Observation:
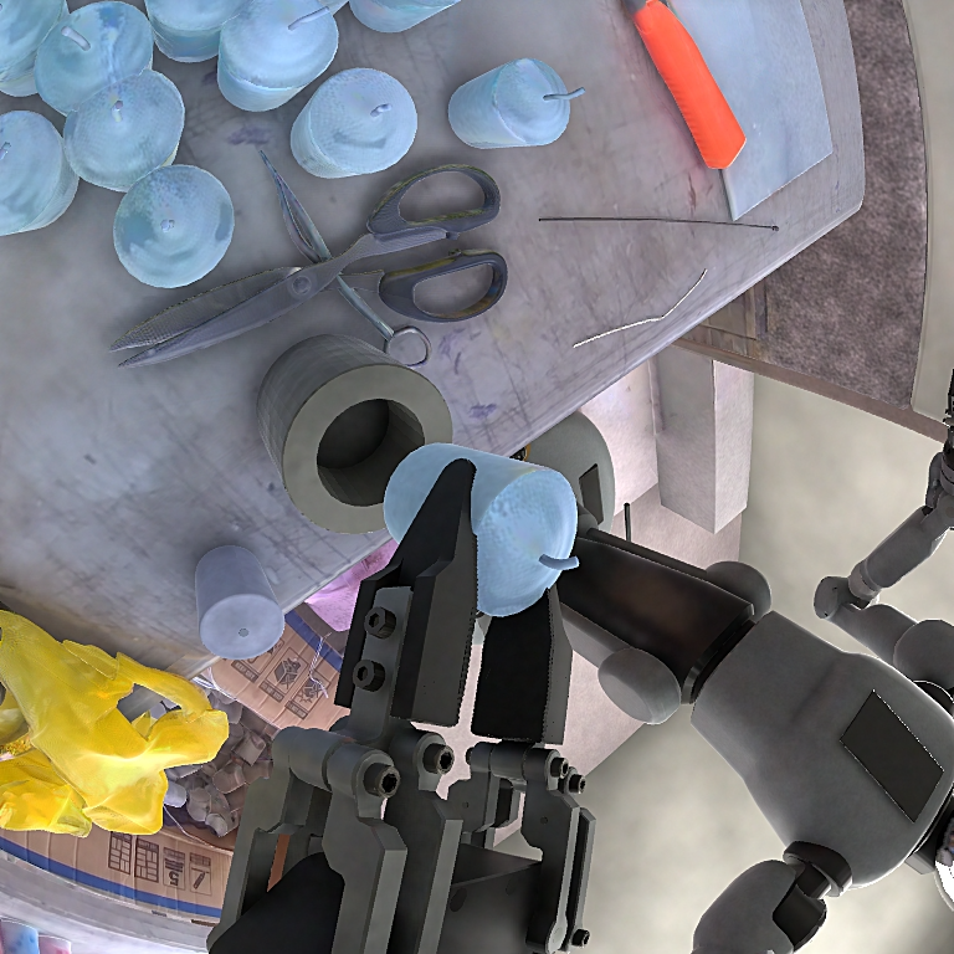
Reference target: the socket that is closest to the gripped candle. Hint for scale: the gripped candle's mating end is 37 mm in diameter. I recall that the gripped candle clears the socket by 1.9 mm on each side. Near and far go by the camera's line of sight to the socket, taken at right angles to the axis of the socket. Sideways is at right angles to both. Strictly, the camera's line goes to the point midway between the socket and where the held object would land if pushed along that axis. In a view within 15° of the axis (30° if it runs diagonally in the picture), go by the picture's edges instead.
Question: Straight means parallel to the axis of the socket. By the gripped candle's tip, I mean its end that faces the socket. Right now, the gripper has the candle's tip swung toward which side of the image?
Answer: Left
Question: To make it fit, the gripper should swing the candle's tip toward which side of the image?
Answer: Right
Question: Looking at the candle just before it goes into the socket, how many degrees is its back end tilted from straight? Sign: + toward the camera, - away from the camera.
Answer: +2°
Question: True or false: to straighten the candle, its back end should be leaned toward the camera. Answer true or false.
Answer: false
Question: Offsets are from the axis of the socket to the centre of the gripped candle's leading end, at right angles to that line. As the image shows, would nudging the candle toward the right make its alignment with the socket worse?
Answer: Yes
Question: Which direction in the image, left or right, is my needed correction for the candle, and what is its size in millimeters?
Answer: Left, 4 mm
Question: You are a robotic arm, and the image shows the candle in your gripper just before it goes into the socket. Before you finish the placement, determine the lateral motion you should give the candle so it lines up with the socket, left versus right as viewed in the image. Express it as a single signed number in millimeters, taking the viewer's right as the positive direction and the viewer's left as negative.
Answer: -4 mm
